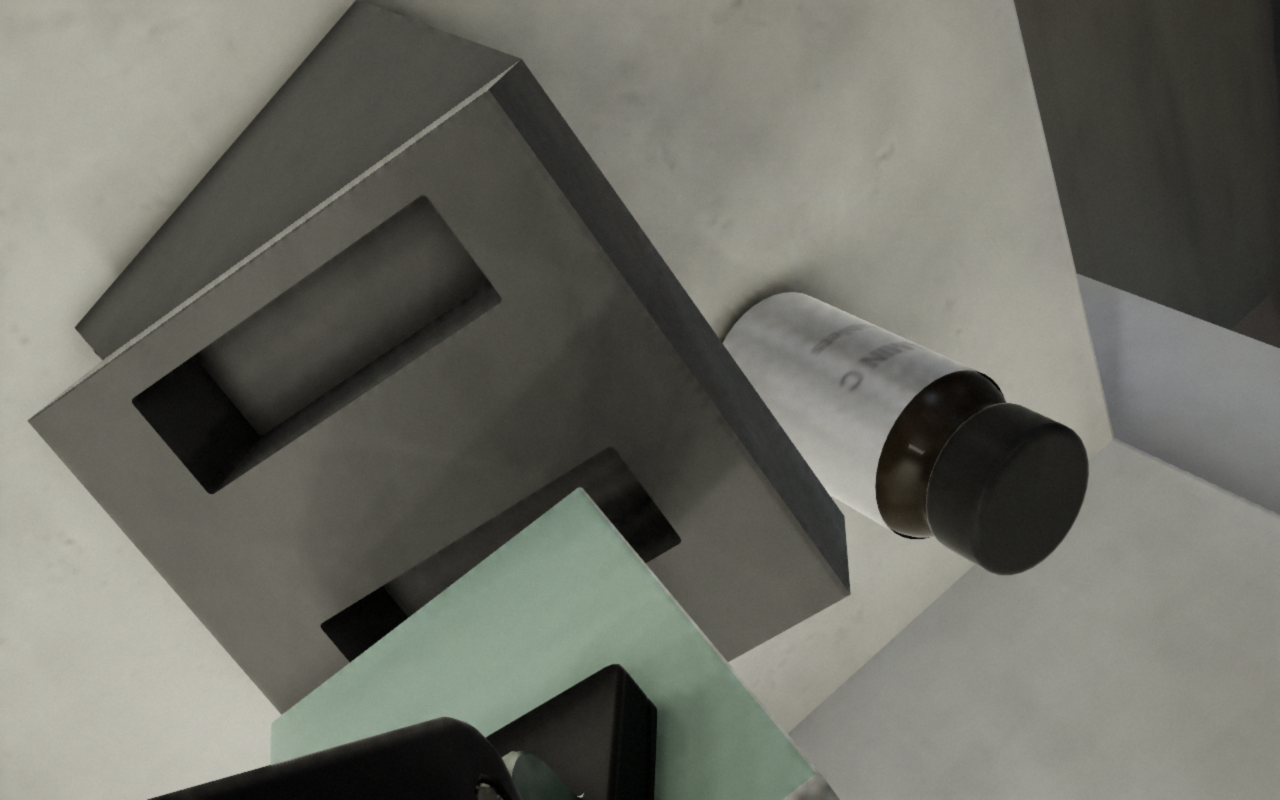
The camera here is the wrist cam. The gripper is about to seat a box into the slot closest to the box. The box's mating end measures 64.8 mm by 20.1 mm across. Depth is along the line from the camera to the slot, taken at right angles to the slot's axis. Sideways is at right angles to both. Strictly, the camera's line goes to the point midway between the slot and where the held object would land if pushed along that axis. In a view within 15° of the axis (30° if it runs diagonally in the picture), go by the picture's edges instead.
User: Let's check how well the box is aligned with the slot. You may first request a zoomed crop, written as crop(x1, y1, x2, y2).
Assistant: crop(140, 80, 860, 800)
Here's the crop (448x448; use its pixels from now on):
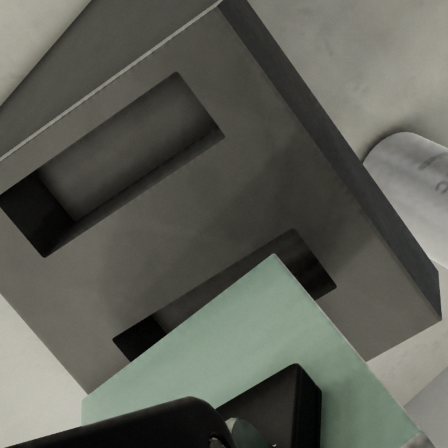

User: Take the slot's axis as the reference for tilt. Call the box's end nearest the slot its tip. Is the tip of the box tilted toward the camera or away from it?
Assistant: away

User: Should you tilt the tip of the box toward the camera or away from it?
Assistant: toward

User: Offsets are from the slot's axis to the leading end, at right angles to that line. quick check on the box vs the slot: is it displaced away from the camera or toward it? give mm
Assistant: away from the camera, 2.3 mm

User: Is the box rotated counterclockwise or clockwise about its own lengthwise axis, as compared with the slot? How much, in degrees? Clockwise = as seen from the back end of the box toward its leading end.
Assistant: 0°

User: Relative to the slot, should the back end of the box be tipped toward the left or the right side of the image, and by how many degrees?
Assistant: Toward the left side, 13 degrees

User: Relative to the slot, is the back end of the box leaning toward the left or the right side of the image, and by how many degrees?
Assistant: Toward the right side, 13 degrees

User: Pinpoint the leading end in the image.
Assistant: (200, 352)

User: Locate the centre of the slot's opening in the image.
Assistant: (221, 313)

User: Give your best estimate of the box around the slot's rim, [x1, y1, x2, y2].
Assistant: [111, 226, 338, 393]

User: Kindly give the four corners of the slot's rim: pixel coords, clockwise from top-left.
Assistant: (111, 339), (293, 226), (338, 287), (156, 393)

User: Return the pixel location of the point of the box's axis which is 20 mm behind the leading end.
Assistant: (208, 378)

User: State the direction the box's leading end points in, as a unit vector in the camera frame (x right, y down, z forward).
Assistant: [-0.22, -0.17, 0.96]

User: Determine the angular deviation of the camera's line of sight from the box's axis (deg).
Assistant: 20

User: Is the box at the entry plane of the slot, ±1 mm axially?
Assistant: No

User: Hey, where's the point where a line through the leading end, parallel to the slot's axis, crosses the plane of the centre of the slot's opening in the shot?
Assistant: (213, 318)
